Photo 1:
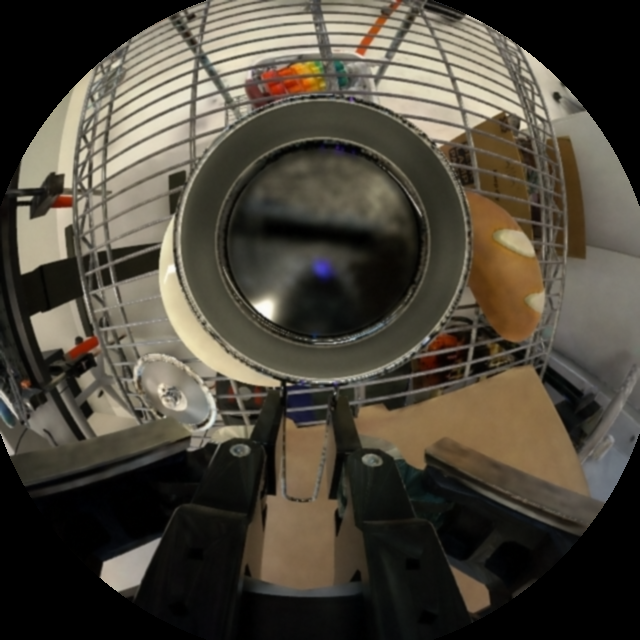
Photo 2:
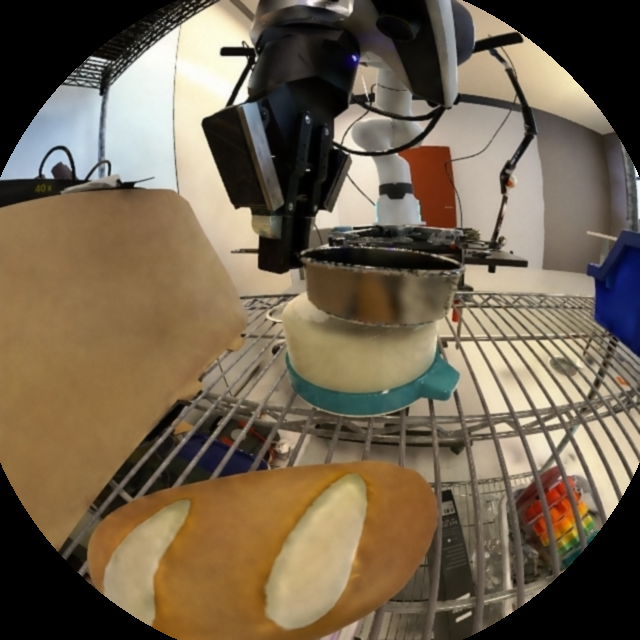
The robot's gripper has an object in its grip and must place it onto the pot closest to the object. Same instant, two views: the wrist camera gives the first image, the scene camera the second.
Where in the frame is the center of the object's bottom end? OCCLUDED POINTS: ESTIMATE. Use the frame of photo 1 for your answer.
(323, 238)
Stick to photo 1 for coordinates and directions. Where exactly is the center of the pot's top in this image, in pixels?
(263, 282)
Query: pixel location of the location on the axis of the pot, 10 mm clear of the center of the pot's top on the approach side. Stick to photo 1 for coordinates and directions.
(258, 287)
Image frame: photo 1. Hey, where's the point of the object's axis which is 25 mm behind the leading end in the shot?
(325, 228)
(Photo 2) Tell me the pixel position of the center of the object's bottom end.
(378, 299)
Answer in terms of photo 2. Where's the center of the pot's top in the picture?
(359, 297)
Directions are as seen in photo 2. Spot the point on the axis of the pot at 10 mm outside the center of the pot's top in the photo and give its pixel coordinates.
(358, 284)
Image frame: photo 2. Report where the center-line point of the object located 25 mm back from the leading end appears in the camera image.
(381, 259)
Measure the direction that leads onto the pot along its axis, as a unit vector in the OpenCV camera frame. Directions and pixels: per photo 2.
[0.12, 0.92, 0.39]
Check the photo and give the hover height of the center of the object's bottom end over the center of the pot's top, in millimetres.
7.4 mm
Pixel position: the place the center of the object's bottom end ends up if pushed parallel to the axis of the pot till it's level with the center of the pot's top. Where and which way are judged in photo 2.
(379, 310)
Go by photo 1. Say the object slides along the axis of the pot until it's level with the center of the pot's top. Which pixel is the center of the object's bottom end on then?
(322, 238)
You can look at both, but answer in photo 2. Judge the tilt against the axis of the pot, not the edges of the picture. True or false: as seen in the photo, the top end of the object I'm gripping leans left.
False
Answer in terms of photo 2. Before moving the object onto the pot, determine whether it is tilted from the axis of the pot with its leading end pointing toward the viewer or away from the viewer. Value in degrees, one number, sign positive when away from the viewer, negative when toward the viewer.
-1
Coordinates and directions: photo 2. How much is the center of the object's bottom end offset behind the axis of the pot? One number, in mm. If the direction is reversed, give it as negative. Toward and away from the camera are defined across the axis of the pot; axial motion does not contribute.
-29.5
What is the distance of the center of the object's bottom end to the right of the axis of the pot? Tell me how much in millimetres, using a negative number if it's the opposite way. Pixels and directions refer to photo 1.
26.2
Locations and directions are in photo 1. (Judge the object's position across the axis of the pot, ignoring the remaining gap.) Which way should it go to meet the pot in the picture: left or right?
Left
